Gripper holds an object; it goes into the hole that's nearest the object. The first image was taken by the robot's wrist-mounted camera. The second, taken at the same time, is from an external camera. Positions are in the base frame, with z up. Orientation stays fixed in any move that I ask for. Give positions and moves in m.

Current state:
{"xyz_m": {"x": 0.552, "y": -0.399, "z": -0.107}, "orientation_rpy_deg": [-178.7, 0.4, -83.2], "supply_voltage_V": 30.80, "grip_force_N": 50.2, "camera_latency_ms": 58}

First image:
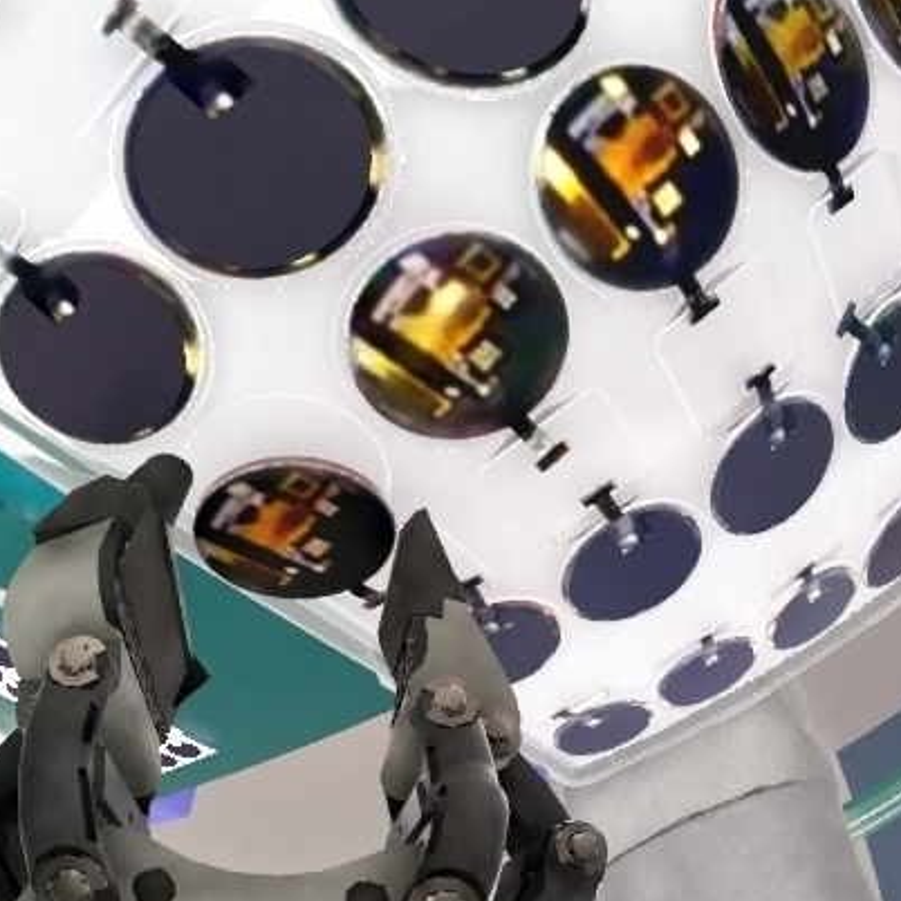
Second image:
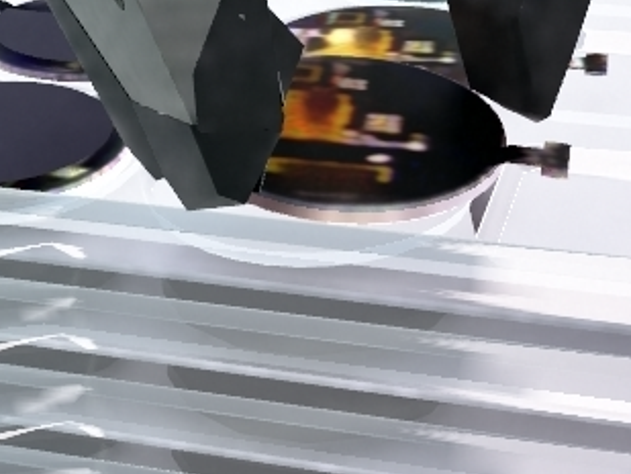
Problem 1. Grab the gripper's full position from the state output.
{"x": 0.552, "y": -0.399, "z": -0.107}

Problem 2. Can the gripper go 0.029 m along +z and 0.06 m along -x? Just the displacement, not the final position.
{"x": -0.060, "y": 0.000, "z": 0.029}

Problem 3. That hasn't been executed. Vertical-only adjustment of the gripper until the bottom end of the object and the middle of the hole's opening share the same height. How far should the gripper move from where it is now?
{"x": 0.000, "y": 0.000, "z": -0.007}
